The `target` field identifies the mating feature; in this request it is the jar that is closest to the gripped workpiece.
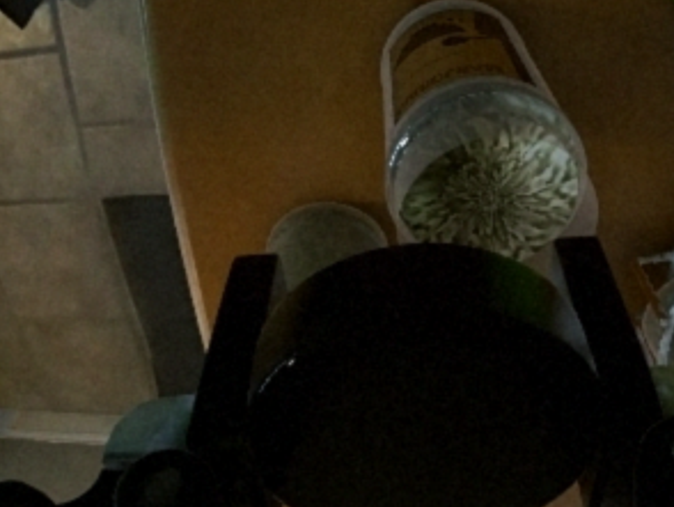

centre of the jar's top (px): x=491, y=197
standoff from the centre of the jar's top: 56.4 mm
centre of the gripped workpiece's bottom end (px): x=421, y=379
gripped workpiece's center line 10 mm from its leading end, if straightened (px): x=426, y=438
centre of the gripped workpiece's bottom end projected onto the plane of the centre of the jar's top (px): x=403, y=168
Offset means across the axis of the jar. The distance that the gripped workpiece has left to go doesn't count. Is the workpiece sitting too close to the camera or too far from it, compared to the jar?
Too close
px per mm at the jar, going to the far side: 4.0
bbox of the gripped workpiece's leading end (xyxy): [253, 241, 585, 477]
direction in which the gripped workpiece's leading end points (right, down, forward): [-0.07, -0.59, 0.80]
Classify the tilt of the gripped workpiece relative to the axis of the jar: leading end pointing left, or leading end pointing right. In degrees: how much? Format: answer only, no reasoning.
left, 0.2 degrees
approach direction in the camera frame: [-0.07, -0.61, 0.79]
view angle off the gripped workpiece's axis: 46.1 degrees
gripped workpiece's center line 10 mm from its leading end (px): x=426, y=437
